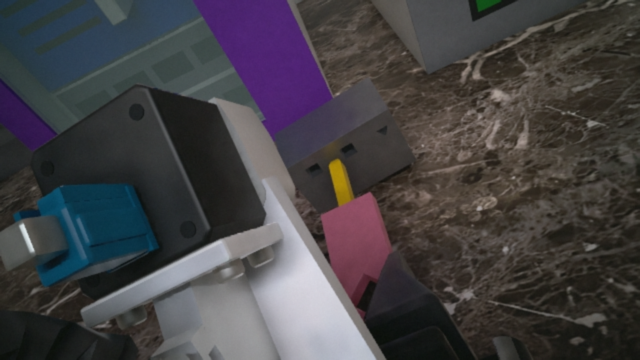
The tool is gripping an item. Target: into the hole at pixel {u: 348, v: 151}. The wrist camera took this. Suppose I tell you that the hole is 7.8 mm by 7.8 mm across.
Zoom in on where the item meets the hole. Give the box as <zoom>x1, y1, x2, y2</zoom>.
<zoom>280, 120, 380, 220</zoom>
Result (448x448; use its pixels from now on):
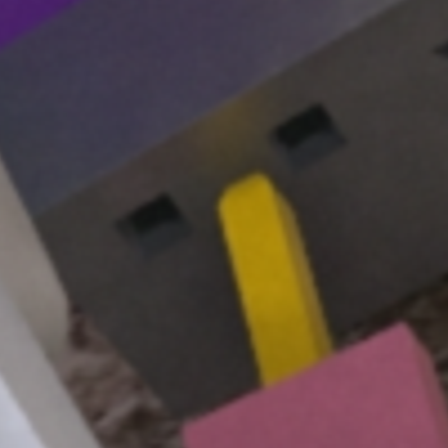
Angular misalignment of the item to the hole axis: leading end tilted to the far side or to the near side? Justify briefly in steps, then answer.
If it were straight, the item would be seen about 39° from end-on
It's seen about 48° from end-on
Its back end leans 48 - 39 = 9° to the far side, so its leading end points to the near side
Answer: near side
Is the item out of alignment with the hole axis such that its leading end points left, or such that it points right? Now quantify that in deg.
4 degrees right
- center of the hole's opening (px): (306, 139)
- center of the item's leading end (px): (250, 190)
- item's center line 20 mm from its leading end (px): (284, 315)
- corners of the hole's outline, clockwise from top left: (263, 134), (319, 101), (348, 144), (292, 176)
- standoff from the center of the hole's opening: 3.7 mm
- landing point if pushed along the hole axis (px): (243, 172)
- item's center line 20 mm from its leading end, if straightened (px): (289, 294)
